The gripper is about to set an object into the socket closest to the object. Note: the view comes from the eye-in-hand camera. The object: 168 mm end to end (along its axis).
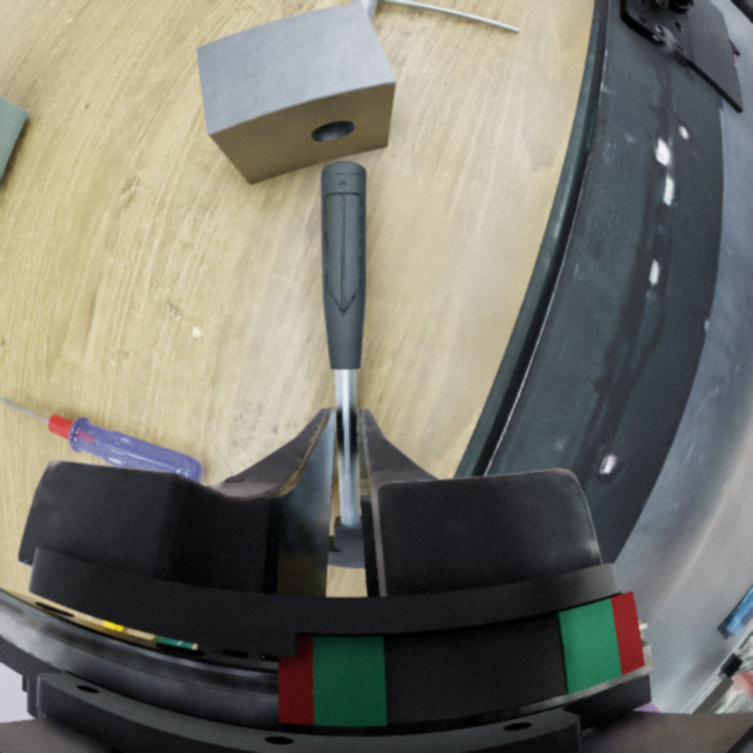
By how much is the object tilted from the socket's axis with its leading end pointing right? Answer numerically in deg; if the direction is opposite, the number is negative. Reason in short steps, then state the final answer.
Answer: Leading end at [343, 167]
50 mm back along its center line: [343, 284]
If it were straight, that would be at [376, 280]
The difference has a component of 32.6 px left
At about 2.58 px/mm, that's 32.6 / 2.58 = 12.6 mm
Its back end leans asin(12.6 / 50) = 15° that way, so its leading end points right
So: 15

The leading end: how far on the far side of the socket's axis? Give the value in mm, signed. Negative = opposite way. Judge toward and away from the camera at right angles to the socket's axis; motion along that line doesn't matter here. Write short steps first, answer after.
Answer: Leading end at [343, 167], socket at [333, 131]
Gap along the axis ≈ 19.8 mm
Pushed straight in, it lands at [332, 129]
Its miss has a component of 2.0 px to the near side
Scale that way ≈ 1.12 px/mm
Offset = 2.0 / 1.12 = 1.8 mm
So: -1.8

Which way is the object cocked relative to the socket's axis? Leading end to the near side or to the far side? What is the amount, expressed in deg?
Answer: 2 degrees to the far side
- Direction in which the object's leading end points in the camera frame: [-0.01, -1.00, -0.10]
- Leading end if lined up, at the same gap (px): [344, 168]
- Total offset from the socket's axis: 1.8 mm
